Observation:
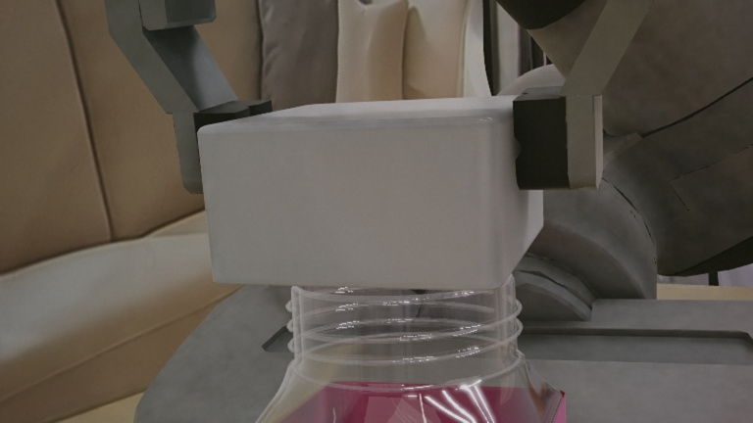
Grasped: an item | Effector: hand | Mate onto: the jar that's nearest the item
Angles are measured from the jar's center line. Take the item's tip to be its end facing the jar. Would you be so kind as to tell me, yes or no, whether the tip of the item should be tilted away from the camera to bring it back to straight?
No
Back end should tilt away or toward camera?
away
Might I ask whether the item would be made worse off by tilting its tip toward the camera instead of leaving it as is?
No
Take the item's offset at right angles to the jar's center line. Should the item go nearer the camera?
Yes
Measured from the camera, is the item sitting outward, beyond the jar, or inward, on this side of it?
Outward
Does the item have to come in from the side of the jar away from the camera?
Yes
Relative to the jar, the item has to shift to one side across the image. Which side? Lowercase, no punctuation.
right
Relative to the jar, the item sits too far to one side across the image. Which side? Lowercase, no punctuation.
left
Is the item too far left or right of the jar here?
left
